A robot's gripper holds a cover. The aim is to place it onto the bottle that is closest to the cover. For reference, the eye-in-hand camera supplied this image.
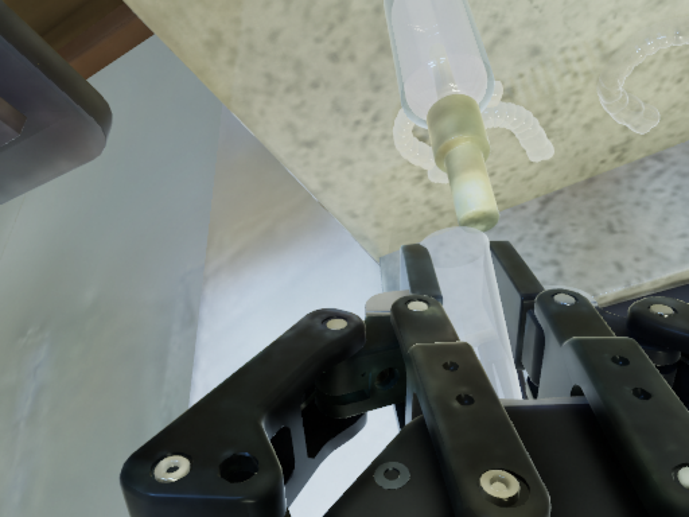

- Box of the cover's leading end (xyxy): [417, 226, 489, 268]
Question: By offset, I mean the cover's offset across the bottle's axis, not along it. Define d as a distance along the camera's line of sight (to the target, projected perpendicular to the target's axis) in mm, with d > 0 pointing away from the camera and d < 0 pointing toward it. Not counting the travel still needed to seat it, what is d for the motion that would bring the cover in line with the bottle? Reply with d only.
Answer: -3.5
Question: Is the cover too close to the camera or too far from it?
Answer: Too far
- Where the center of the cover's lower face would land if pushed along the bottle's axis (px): [450, 236]
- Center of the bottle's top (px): [479, 222]
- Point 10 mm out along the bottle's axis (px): [486, 249]
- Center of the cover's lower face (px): [452, 248]
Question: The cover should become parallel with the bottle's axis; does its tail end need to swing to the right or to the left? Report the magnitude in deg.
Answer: Right, 1.1°
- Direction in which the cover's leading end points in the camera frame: [-0.03, -0.82, 0.58]
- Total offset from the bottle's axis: 9.8 mm
